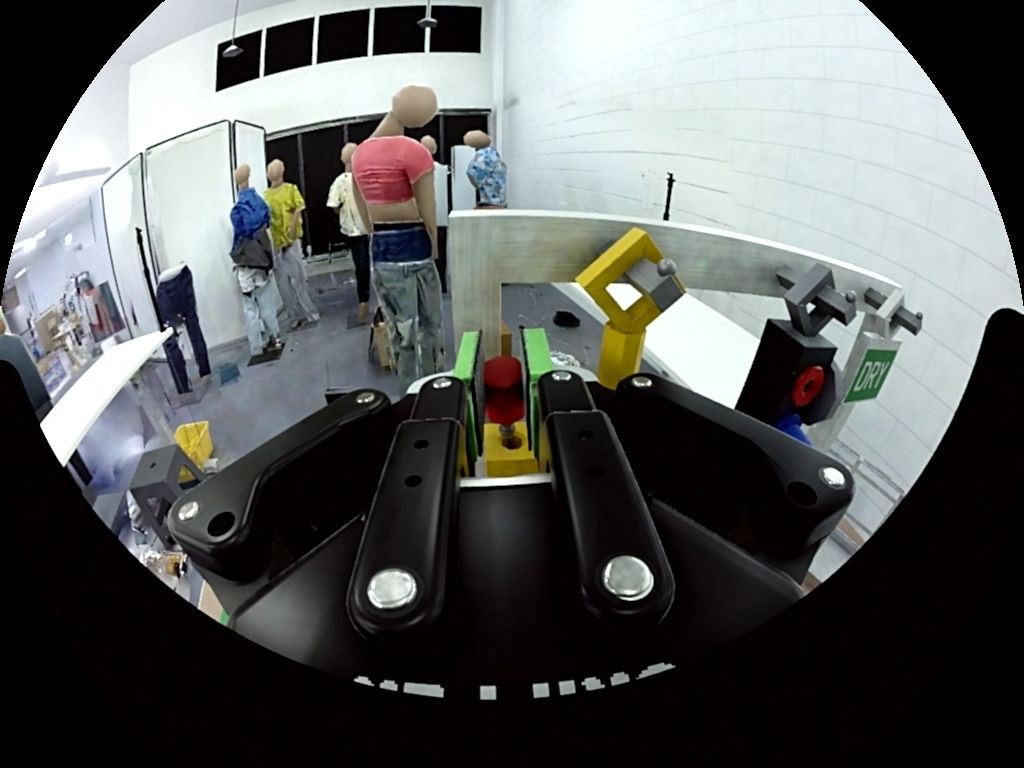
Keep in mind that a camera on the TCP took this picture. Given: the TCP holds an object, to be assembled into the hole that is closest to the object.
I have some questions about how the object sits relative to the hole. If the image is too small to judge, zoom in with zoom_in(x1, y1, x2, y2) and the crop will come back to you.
zoom_in(450, 370, 550, 470)
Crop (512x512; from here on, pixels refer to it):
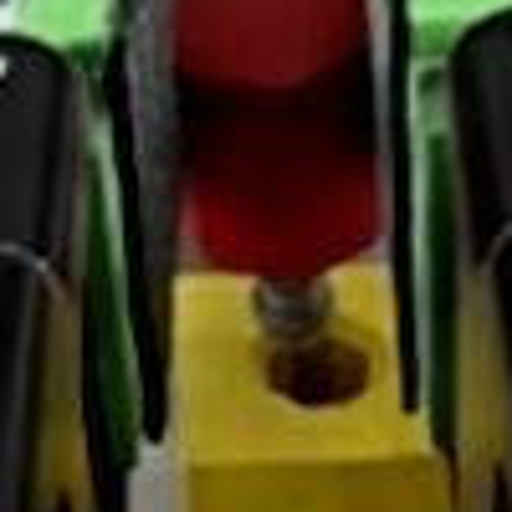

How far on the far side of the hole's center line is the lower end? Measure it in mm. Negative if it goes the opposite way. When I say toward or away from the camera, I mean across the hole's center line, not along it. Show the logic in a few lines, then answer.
Lower end at (296, 336), hole at (319, 358)
Gap along the axis ≈ 2.8 mm
Pushed straight in, it lands at (296, 361)
Its miss has a component of 3.1 px toward the camera
Scale that way ≈ 8.01 px/mm
Offset = 3.1 / 8.01 = 0.4 mm
So: -0.4

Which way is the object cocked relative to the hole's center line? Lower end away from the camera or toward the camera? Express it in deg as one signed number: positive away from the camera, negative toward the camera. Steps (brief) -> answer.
If it were straight, the object would be seen about 48° from end-on
It's seen about 37° from end-on
Its rear end leans 48 - 37 = 11° toward the camera, so its lower end points away from the camera
So: 11
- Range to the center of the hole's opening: 15.5 cm
